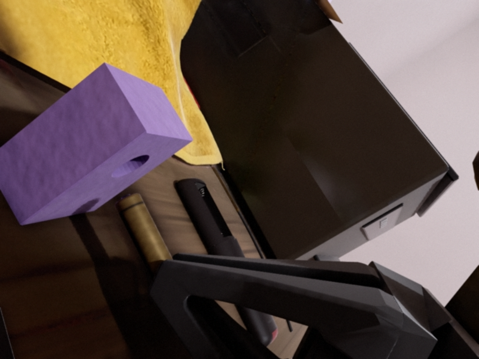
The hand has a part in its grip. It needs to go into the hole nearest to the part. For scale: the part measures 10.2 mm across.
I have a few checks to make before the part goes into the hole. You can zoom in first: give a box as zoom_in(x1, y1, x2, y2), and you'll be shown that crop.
zoom_in(30, 140, 190, 300)
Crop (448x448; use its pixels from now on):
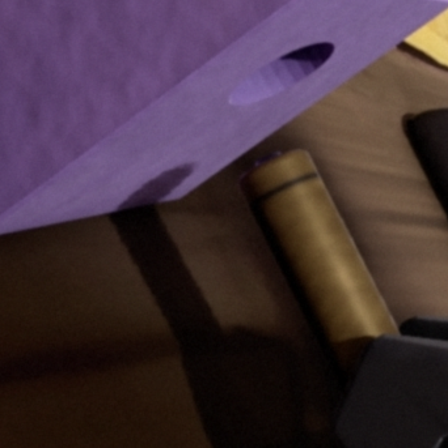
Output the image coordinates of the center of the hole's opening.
(282, 74)
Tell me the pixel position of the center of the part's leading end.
(267, 157)
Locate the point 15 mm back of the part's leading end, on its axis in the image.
(316, 253)
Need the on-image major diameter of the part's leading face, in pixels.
75
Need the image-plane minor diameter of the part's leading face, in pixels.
13
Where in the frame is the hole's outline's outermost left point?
(229, 102)
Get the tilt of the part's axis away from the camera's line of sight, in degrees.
80
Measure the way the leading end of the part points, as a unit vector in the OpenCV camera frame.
[-0.47, -0.88, 0.08]
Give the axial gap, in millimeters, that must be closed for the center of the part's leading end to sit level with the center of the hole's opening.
8 mm
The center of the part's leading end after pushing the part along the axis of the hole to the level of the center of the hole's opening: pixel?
(240, 111)
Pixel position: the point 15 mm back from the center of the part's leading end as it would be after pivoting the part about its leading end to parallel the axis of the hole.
(322, 249)
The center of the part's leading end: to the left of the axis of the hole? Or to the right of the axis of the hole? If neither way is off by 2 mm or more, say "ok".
left
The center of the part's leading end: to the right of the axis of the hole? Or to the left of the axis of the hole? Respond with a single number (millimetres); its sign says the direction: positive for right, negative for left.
-7
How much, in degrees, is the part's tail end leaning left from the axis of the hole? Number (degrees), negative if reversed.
4
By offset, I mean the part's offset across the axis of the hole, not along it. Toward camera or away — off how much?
7 mm away from the camera.
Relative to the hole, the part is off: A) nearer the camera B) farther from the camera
B
